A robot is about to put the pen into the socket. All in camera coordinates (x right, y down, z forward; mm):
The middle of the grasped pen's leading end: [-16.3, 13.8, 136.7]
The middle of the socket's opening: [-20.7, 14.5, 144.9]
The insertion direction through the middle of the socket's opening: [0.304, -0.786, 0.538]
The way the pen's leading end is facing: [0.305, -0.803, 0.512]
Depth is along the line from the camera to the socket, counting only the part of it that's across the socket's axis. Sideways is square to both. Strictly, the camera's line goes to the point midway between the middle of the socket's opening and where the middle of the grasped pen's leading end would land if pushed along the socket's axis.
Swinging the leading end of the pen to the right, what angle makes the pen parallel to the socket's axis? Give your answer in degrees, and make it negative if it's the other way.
1
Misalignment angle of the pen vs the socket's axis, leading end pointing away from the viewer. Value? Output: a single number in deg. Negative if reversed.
-2
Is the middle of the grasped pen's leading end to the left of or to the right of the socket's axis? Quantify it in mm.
Right, 3 mm
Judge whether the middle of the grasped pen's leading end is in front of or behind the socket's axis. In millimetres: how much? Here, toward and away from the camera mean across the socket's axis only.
In front, 8 mm
